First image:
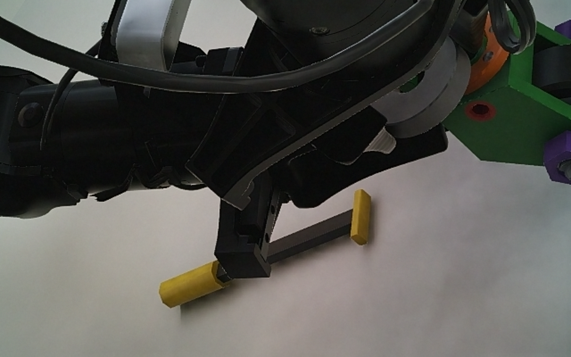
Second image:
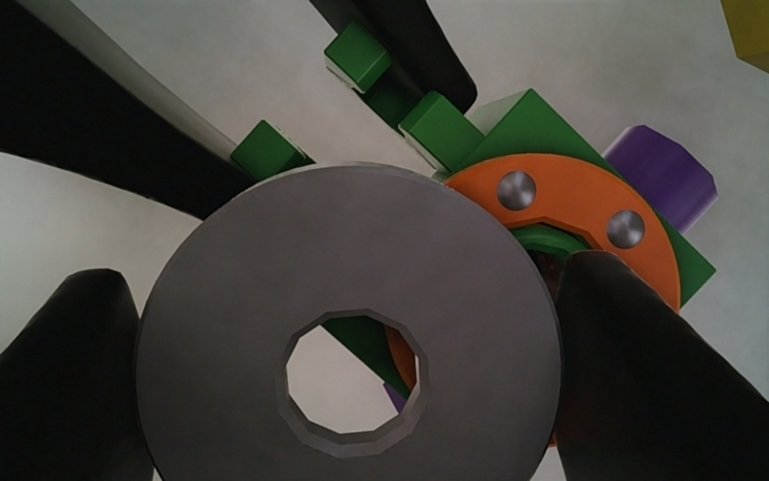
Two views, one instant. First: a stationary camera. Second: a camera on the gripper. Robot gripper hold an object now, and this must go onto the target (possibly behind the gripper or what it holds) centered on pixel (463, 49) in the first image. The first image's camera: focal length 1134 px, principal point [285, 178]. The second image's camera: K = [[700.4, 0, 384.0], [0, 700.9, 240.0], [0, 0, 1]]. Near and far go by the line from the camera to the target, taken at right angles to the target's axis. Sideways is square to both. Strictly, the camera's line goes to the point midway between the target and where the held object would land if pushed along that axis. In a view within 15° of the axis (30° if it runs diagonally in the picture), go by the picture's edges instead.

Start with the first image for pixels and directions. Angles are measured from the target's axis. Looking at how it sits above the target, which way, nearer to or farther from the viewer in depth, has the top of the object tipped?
Toward the viewer

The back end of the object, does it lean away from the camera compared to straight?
No

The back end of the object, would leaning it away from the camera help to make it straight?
Yes

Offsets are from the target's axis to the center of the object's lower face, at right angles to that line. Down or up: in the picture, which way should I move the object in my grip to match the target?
up
